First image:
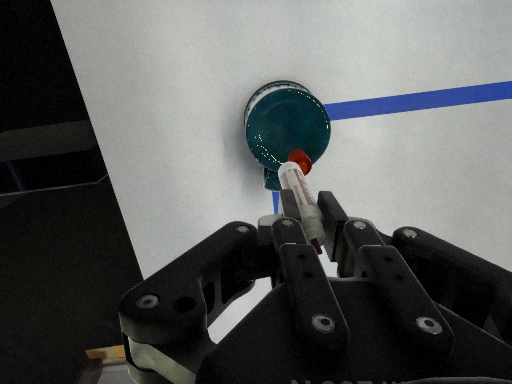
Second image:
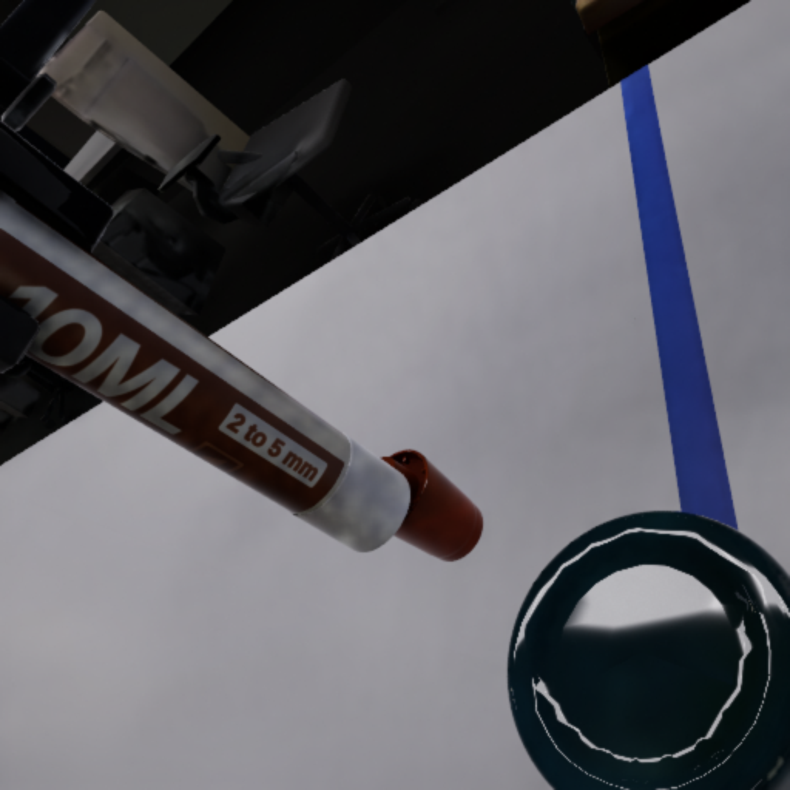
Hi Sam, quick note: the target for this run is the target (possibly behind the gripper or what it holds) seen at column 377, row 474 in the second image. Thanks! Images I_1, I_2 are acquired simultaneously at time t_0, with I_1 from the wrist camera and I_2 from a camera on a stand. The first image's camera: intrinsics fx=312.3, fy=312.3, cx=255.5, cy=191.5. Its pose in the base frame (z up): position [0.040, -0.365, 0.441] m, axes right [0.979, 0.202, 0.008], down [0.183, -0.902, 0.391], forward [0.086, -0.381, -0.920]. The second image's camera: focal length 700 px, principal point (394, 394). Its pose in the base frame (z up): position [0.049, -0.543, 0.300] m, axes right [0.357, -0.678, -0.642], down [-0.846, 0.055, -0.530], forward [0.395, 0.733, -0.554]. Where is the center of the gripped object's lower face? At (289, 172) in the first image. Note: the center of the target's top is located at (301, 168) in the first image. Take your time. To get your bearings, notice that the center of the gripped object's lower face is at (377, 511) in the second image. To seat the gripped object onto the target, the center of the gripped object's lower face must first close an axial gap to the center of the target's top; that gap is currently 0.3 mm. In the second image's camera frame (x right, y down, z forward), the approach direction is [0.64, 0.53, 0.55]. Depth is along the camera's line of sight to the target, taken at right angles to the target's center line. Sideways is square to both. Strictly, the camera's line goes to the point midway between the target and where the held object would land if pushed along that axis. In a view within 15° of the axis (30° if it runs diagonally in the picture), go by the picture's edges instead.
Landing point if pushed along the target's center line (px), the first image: (289, 172)
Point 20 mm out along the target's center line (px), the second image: (308, 426)
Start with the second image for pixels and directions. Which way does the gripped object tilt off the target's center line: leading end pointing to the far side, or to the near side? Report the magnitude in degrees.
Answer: 1° to the near side
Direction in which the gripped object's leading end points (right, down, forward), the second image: [0.66, 0.53, 0.54]
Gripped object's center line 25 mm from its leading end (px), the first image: (293, 183)
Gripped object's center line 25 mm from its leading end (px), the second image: (283, 450)
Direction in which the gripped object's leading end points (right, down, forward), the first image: [-0.01, -0.37, 0.93]
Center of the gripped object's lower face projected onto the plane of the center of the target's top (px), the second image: (378, 512)
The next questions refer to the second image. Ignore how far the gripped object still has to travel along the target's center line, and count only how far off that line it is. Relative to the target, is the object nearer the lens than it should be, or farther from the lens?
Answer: Nearer
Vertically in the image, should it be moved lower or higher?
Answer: Higher
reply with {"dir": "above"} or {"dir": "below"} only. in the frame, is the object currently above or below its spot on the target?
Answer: {"dir": "below"}
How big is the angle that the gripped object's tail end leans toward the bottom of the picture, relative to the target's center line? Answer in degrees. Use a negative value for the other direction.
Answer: 1
